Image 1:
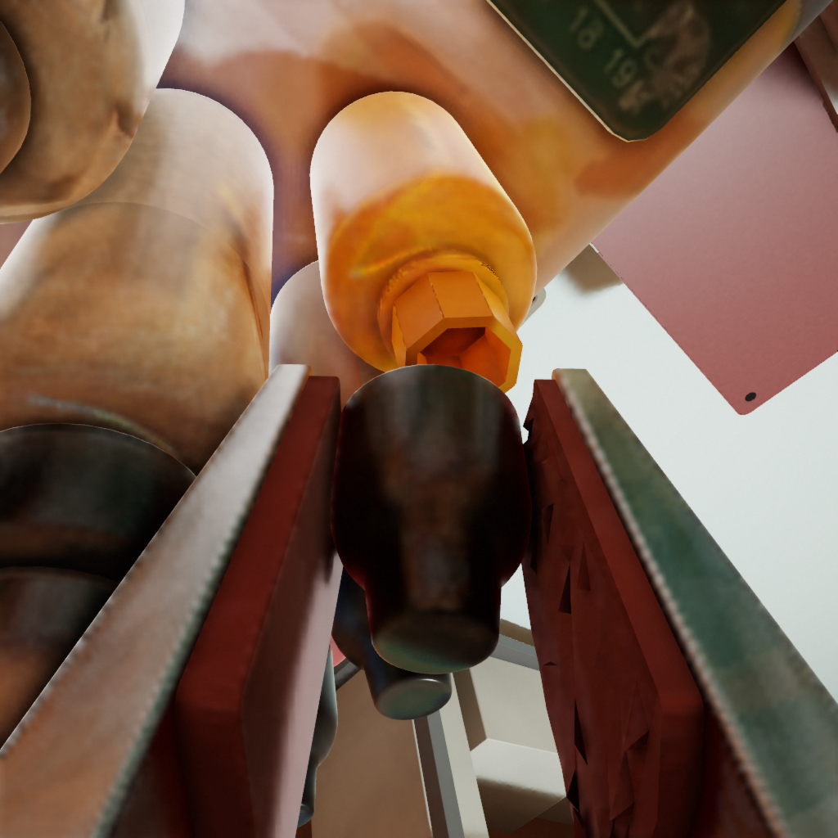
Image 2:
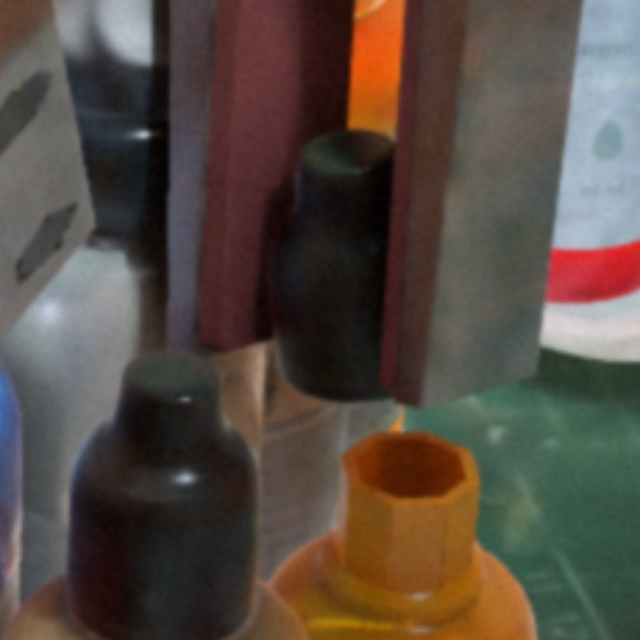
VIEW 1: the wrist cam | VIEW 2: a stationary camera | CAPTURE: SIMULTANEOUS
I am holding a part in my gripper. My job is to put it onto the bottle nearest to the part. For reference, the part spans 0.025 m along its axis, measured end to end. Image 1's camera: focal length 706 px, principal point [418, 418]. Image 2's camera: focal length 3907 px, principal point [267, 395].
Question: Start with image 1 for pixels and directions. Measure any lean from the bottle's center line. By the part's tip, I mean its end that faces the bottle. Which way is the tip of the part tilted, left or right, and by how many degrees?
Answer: Right, 10 degrees
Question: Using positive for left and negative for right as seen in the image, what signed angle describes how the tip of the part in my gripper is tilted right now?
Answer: -10°
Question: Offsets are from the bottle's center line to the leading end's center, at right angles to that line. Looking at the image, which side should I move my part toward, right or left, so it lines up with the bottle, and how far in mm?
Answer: Right, 5.9 mm
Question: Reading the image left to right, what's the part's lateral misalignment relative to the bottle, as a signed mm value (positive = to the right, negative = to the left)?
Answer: -5.9 mm
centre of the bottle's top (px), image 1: [462, 368]
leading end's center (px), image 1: [428, 434]
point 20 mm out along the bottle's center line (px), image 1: [505, 484]
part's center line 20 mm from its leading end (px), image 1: [430, 594]
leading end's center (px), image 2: [368, 359]
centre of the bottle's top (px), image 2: [410, 468]
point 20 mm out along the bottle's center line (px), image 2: [424, 306]
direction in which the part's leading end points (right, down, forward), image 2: [0.11, 0.87, 0.48]
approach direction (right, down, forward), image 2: [-0.05, 0.84, 0.53]
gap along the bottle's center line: 11.2 mm
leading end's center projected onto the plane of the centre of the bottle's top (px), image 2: [361, 448]
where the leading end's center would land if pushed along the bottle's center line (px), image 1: [412, 373]
